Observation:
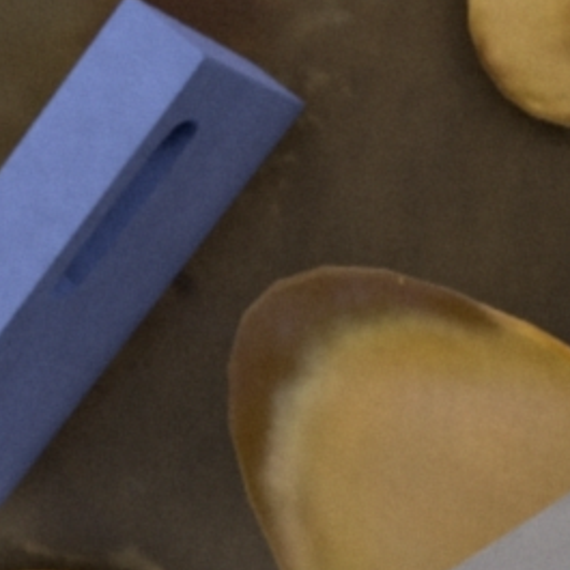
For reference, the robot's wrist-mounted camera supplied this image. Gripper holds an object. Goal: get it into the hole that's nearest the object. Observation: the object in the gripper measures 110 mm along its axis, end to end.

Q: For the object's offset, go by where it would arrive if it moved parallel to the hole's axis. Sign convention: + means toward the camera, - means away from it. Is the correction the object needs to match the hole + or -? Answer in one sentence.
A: The correction is -.
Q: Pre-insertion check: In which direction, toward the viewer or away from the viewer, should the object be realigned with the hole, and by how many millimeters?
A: Away from the viewer, 8.8 mm
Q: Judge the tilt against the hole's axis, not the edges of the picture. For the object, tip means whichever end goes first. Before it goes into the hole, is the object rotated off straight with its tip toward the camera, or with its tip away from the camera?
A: It's rotated with its tip away from the camera.
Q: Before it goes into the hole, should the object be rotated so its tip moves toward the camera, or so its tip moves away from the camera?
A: It should be rotated so its tip moves toward the camera.
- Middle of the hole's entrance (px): (123, 210)
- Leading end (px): (261, 296)
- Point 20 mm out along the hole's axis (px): (199, 275)
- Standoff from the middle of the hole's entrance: 33.1 mm
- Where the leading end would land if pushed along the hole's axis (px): (127, 183)
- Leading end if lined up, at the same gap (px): (250, 319)
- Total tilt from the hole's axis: 8 degrees
